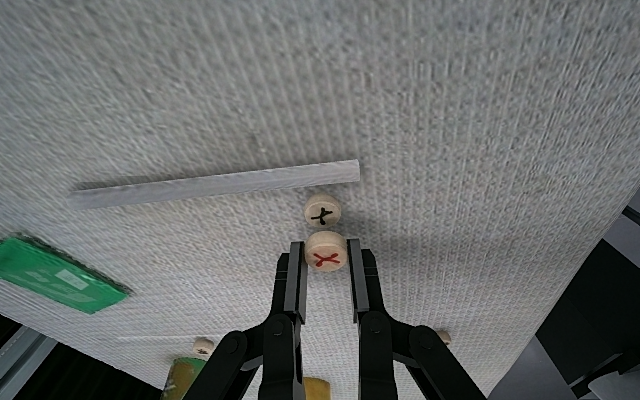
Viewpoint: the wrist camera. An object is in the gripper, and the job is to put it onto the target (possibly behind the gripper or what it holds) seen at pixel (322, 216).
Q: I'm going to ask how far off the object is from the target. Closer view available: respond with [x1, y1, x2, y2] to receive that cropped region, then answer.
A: [280, 180, 380, 280]
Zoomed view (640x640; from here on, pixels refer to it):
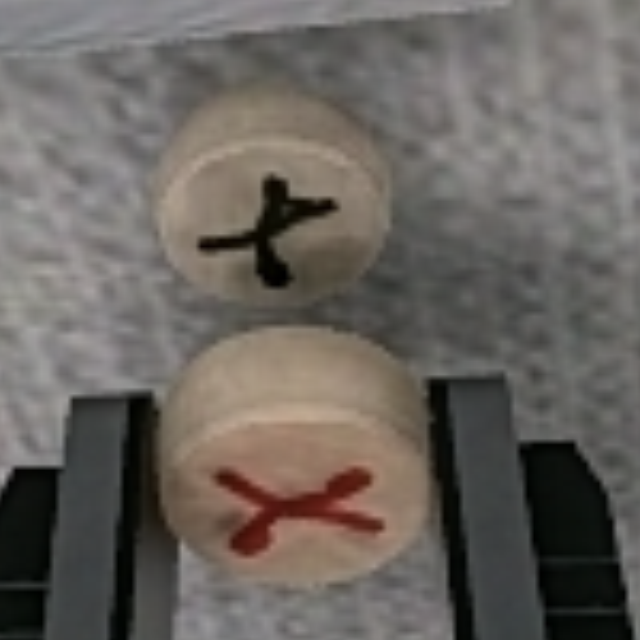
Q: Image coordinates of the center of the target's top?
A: (272, 233)
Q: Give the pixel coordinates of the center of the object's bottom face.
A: (295, 409)
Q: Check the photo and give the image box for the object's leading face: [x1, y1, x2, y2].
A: [165, 316, 425, 493]
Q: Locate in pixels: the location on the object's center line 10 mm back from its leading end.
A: (296, 497)
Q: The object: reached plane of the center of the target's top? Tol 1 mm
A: no
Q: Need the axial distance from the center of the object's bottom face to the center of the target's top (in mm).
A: 23.9 mm
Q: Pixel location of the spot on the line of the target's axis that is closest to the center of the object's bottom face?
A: (272, 409)
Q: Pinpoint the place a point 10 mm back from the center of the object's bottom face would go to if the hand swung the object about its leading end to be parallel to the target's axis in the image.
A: (296, 498)
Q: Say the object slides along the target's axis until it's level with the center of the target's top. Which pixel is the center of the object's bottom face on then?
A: (293, 233)
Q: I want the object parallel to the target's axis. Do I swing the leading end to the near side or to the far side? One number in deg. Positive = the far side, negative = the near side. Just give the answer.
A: -1
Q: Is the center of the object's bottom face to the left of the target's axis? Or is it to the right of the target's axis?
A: right
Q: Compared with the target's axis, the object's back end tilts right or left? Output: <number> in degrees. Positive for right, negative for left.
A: 0
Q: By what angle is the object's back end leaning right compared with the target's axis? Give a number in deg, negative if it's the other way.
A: 0
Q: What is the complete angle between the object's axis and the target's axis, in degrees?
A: 1 degree
